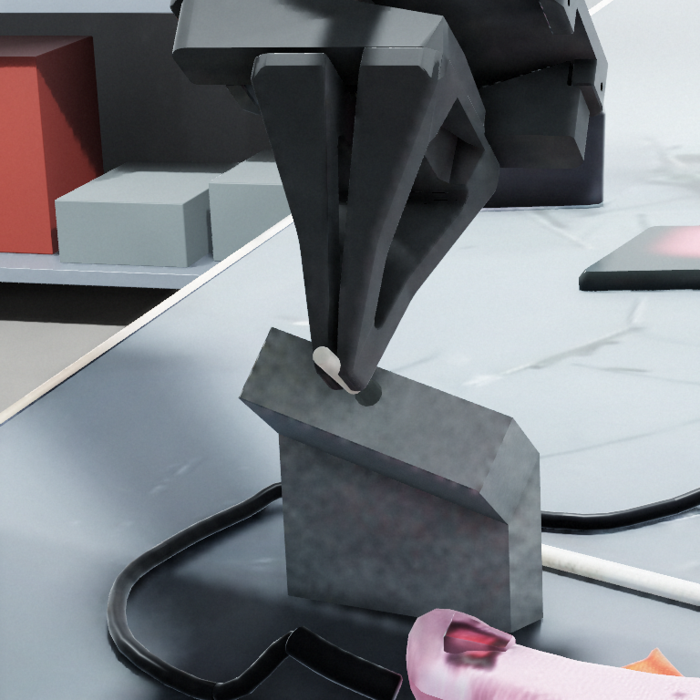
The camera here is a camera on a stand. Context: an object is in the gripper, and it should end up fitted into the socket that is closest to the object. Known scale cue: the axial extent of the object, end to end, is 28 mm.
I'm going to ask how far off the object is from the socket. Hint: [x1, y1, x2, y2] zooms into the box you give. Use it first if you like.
[310, 340, 420, 450]
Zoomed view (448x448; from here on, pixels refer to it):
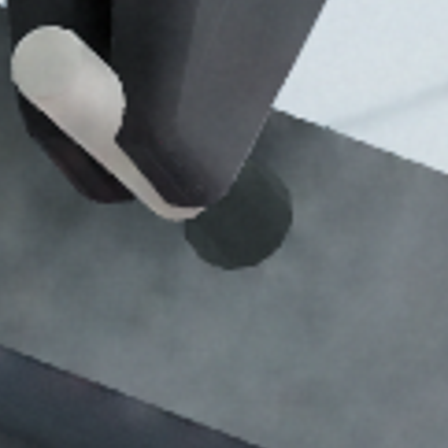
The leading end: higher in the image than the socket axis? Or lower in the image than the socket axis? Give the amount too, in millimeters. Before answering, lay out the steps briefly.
Leading end at (182,187), socket at (237,214)
Gap along the axis ≈ 11.3 mm
Pushed straight in, it lands at (231,239)
Its miss has a component of 23.6 px down in the image
Scale that way ≈ 15.21 px/mm
Offset = 23.6 / 15.21 = 1.6 mm
So: 1.6 mm lower
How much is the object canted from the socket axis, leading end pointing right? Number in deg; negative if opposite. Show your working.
Leading end at (182,187)
20 mm back along its center line: (86,98)
If it were straight, that would be at (91,90)
The difference has a component of 5.5 px left
At about 16.18 px/mm, that's 5.5 / 16.18 = 0.3 mm
Its tail end leans asin(0.3 / 20) = 1° that way, so its leading end points right
So: 1
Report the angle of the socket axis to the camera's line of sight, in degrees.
23
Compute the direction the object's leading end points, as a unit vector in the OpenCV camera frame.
[0.29, 0.28, 0.92]
